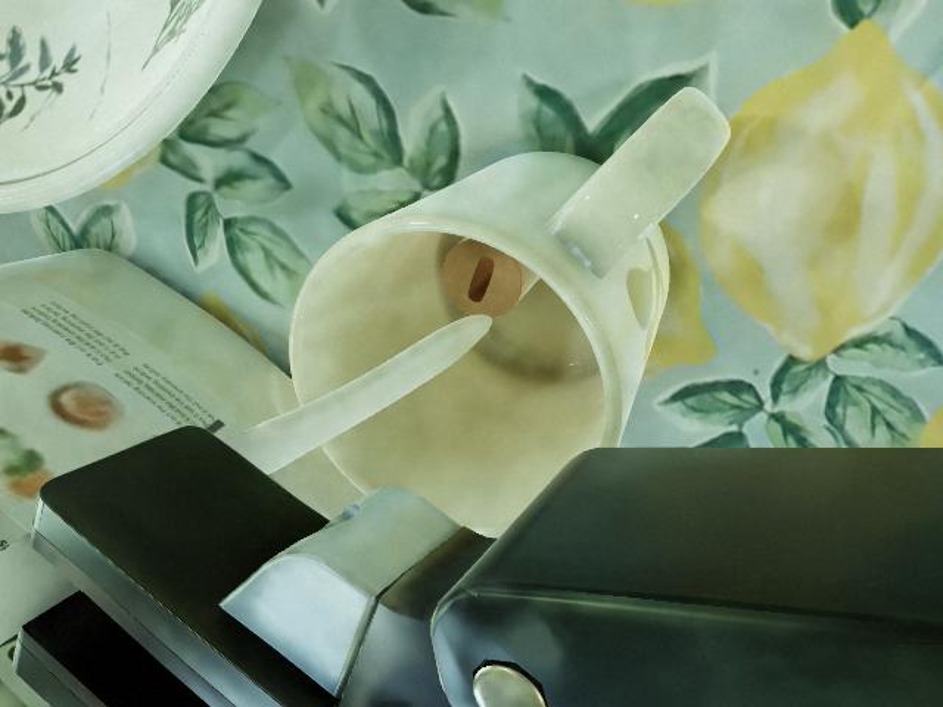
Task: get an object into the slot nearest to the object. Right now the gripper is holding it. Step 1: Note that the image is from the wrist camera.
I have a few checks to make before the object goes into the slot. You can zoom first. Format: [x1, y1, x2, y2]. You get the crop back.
[340, 220, 580, 460]
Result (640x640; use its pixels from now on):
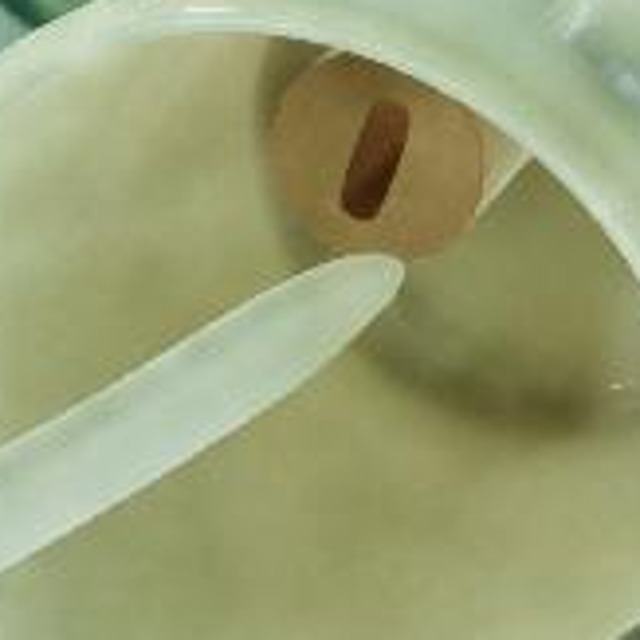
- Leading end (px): [395, 273]
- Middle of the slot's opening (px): [374, 161]
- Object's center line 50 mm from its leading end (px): [153, 414]
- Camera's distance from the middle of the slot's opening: 19.9 cm
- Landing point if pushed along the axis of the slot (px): [423, 243]
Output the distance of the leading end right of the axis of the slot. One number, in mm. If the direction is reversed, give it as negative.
5.4
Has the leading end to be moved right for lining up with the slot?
No
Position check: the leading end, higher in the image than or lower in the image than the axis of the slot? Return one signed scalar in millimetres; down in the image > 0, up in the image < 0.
8.4
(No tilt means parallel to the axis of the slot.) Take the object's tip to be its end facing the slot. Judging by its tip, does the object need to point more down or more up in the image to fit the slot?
up
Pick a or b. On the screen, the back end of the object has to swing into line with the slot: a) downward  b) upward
a
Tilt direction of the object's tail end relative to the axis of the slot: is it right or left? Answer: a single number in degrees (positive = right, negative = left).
-3.0
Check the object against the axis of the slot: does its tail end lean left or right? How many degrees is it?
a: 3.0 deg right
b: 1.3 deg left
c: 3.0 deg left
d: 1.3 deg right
c
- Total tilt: 8.6 deg
